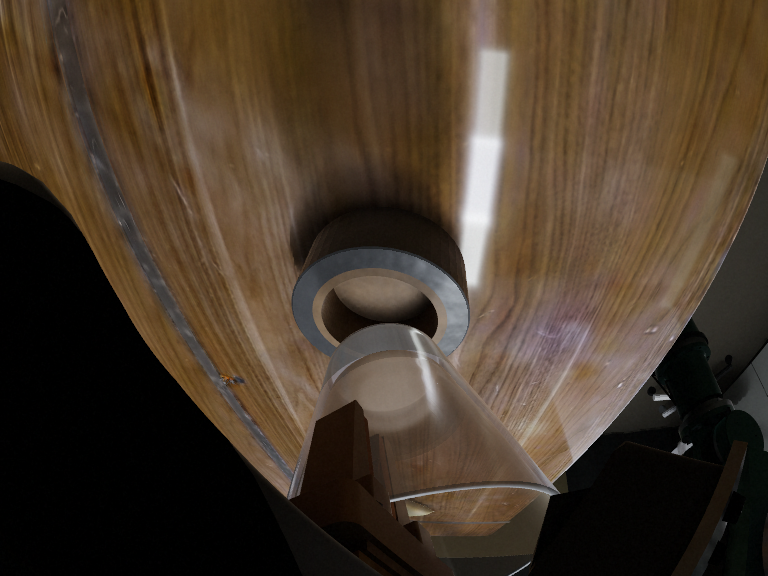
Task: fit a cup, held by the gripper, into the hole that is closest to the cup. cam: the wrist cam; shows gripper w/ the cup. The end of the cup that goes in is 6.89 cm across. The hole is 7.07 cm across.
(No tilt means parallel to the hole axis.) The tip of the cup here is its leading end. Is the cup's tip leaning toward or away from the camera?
It's leaning away from the camera.

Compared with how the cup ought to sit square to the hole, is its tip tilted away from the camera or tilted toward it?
Away from the camera

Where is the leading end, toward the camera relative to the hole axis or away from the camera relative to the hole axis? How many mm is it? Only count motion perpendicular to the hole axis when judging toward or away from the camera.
6.4 mm toward

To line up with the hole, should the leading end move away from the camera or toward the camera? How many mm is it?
6.4 mm away

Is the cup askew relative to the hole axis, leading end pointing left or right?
Left

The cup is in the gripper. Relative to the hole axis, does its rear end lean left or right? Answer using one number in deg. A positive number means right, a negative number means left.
+10
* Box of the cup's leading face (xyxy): [327, 321, 441, 413]
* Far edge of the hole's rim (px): [374, 356]
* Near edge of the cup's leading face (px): [389, 321]
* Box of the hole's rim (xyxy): [321, 276, 438, 357]
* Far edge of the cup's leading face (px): [382, 413]
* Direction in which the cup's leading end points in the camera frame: [-0.11, -0.40, 0.91]
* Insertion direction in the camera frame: [0.10, -0.66, 0.74]
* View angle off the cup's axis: 37°
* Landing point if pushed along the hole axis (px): [392, 315]
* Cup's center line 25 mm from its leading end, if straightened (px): [380, 413]
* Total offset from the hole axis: 9.8 mm
